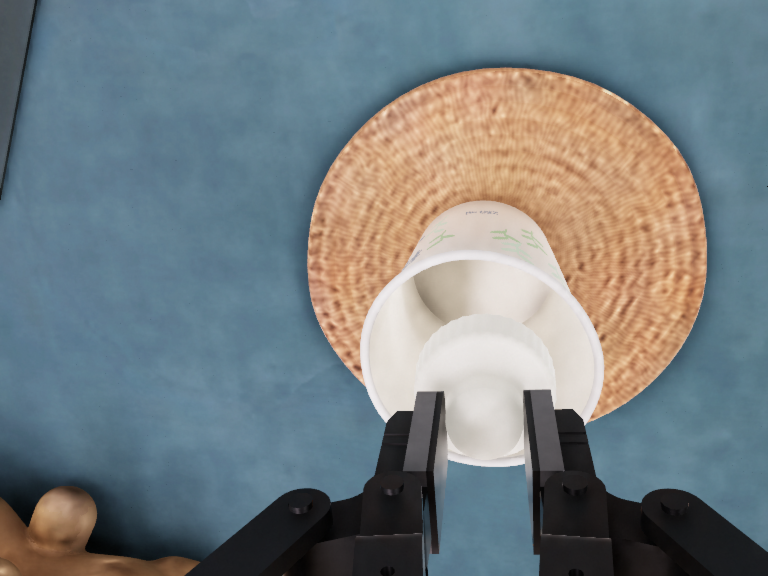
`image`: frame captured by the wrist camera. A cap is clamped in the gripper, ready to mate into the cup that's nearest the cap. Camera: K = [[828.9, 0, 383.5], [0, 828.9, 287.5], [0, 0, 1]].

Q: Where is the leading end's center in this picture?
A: (484, 377)
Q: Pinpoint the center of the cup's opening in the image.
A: (481, 366)
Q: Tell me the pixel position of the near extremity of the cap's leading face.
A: (487, 312)
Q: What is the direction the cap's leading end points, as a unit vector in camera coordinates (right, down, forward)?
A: [0.12, -0.34, 0.93]
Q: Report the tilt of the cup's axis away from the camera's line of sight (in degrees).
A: 29 degrees
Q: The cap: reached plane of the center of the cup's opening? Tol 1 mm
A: no
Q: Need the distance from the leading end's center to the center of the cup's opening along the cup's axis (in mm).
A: 14.2 mm
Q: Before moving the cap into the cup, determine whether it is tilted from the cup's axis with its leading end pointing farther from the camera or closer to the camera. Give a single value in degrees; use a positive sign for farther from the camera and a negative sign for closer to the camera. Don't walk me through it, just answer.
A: 3
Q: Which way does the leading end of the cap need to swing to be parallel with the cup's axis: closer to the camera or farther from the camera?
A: closer
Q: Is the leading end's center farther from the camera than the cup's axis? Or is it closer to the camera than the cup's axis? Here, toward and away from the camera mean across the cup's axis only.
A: closer
